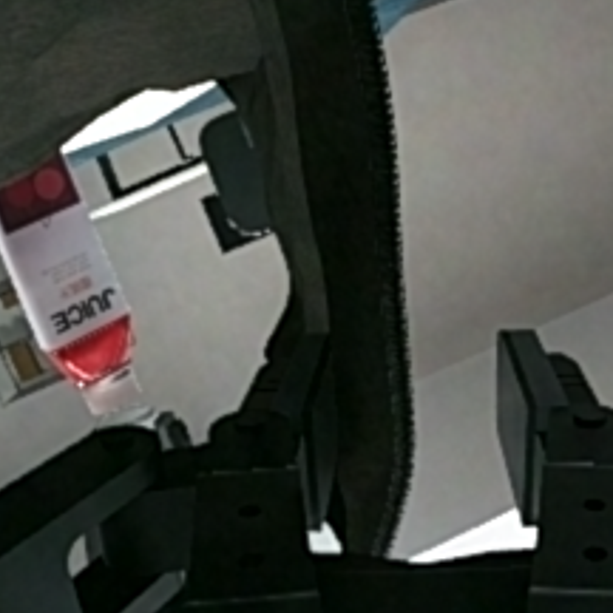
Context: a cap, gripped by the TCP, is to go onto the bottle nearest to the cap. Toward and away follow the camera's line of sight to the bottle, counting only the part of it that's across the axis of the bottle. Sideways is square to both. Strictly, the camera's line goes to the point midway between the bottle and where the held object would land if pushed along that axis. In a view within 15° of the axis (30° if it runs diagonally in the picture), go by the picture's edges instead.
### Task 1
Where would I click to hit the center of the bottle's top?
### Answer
(116,402)

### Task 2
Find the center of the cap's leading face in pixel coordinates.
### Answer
(124,415)

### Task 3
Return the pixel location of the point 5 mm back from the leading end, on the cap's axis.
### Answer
(126,422)

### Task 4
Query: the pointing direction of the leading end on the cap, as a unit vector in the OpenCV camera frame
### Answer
[-0.24, -0.95, -0.17]

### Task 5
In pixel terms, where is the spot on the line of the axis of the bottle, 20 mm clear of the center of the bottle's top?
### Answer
(130,430)

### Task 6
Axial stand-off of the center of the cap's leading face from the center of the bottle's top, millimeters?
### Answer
9.7 mm

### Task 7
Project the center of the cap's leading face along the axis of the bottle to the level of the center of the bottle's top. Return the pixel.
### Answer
(117,401)

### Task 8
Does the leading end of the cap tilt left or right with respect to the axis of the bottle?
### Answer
right
